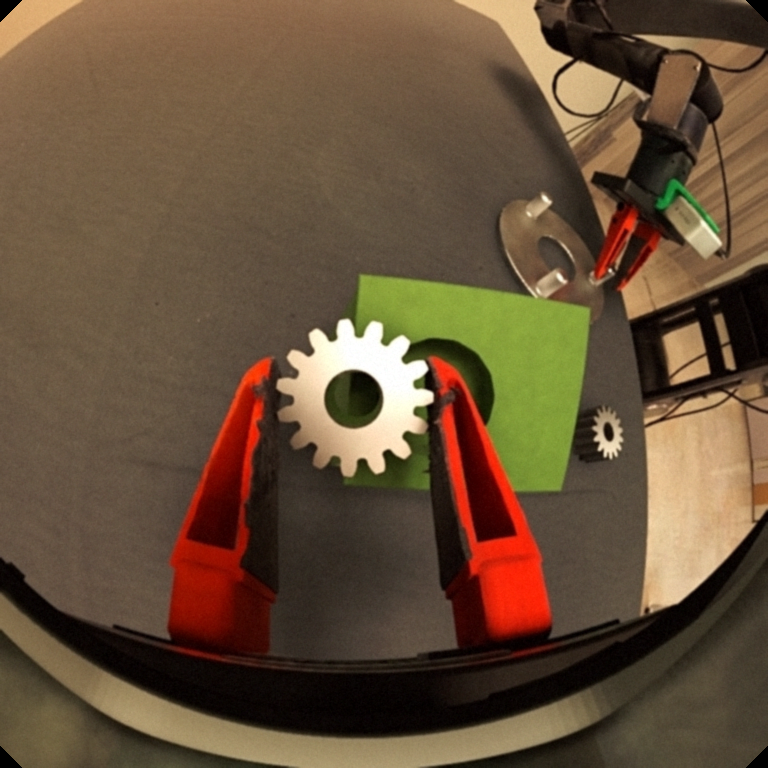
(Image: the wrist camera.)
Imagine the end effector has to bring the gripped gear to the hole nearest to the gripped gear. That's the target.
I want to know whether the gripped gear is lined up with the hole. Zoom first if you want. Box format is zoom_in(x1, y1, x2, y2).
zoom_in(110, 230, 530, 650)
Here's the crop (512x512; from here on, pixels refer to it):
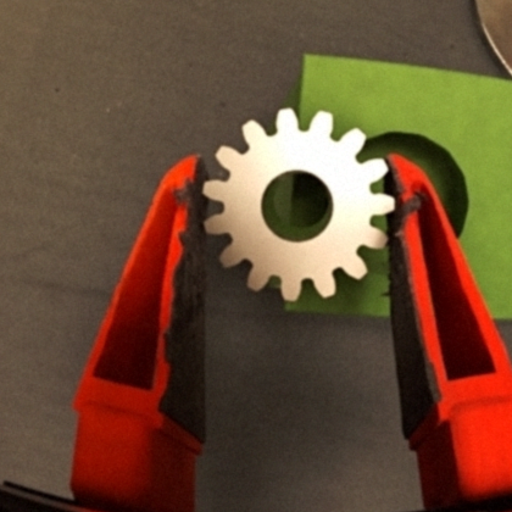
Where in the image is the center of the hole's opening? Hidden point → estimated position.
x=398, y=206
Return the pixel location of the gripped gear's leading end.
x=301, y=200
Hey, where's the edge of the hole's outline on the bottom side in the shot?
x=396, y=276
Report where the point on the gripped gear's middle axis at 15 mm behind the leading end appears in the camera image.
x=299, y=203
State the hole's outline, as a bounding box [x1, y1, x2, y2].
[324, 131, 468, 275]
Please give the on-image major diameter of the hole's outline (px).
147 px
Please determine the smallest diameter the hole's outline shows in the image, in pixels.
140 px
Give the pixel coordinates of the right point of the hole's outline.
x=468, y=205
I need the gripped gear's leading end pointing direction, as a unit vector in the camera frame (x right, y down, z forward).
[-0.04, -0.02, 1.00]
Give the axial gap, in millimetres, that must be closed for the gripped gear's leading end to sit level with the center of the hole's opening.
9.0 mm
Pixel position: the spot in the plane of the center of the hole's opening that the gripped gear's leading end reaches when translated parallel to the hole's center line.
x=302, y=195
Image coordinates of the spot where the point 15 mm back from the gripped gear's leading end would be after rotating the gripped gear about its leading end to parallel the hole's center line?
x=299, y=211
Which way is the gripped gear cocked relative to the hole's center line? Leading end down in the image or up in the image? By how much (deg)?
Down, 7 degrees
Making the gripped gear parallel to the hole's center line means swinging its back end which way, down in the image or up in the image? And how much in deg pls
Down, 7 degrees
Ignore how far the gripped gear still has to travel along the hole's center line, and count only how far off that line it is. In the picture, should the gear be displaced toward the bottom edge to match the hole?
Yes
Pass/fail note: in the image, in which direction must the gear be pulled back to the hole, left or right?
Right
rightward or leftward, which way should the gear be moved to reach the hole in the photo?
rightward
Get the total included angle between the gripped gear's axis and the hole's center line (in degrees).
7 degrees
